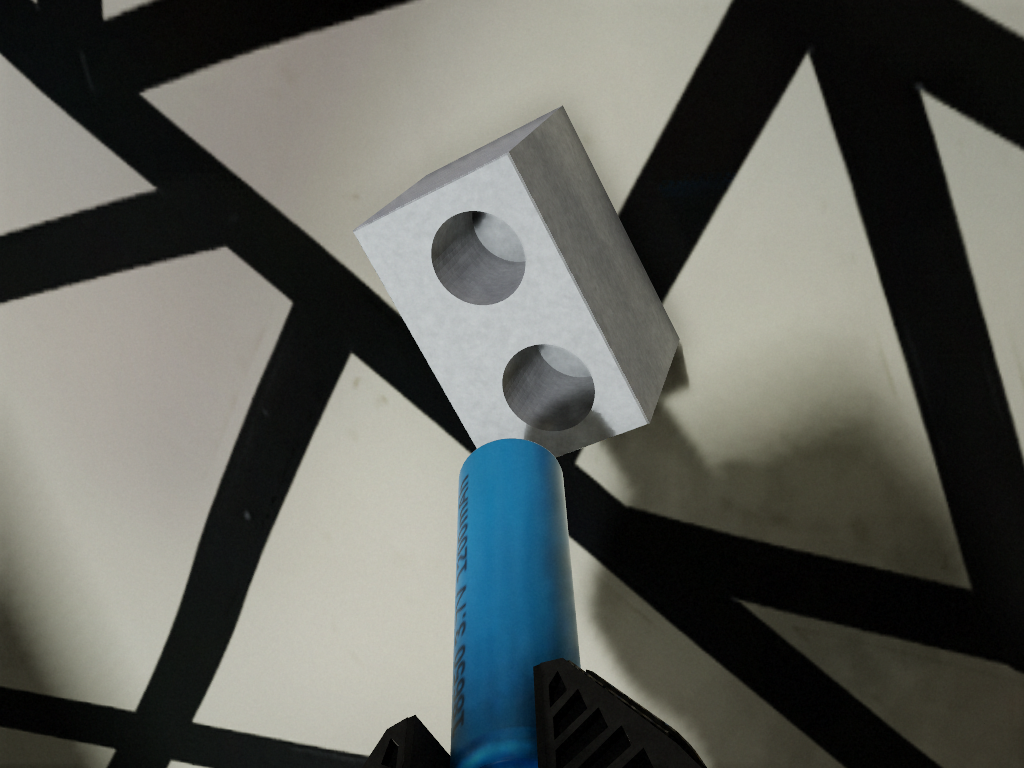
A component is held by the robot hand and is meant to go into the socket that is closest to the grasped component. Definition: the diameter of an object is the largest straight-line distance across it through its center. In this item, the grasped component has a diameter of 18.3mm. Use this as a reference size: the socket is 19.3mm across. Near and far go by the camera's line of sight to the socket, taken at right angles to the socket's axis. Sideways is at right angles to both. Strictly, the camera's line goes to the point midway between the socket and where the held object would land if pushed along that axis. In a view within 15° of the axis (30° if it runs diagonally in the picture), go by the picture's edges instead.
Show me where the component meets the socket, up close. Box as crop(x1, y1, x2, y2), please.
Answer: crop(230, 230, 740, 740)
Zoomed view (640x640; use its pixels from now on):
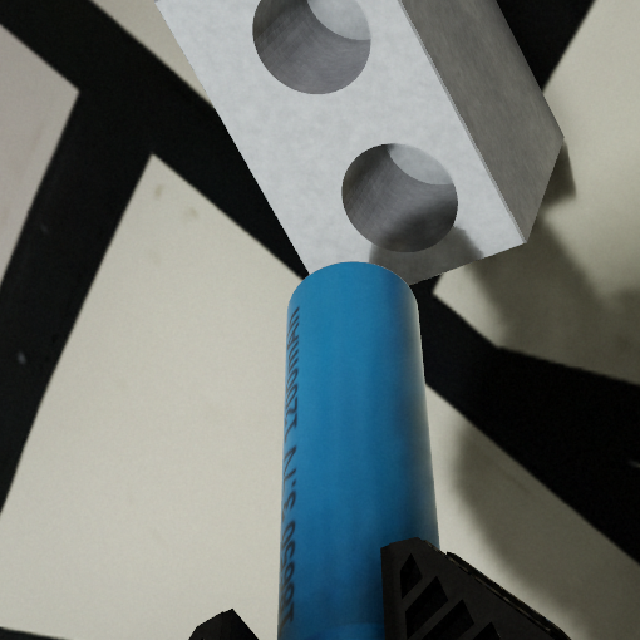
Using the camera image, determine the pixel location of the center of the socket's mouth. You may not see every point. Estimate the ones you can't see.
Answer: [399, 198]
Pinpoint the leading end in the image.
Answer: [352, 311]
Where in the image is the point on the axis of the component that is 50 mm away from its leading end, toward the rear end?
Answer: [361, 592]
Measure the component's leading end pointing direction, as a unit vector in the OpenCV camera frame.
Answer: [-0.02, -0.55, 0.83]
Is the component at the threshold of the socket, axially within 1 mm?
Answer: No
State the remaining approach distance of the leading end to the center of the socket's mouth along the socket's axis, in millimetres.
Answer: 35.5 mm
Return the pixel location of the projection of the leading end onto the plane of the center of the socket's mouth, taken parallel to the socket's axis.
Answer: [410, 206]
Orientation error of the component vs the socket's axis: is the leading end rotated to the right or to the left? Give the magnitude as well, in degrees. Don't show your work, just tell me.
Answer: Left, 18.4 deg
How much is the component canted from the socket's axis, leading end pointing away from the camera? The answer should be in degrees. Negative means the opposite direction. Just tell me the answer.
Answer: -1.1
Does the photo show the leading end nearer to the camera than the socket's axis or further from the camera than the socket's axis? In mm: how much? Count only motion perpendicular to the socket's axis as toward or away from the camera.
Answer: Further, 0.2 mm
